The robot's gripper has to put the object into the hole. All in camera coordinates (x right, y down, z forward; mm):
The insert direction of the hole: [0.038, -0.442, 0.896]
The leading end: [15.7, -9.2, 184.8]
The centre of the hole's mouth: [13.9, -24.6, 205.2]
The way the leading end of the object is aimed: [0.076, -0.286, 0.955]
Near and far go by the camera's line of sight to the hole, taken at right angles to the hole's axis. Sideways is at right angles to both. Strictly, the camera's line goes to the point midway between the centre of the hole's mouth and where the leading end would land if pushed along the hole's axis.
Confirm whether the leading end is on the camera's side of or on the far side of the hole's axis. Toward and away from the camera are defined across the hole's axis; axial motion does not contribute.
Far side

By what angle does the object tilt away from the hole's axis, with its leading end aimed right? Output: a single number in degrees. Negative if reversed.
1.1

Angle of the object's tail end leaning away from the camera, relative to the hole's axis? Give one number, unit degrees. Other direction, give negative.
-9.7
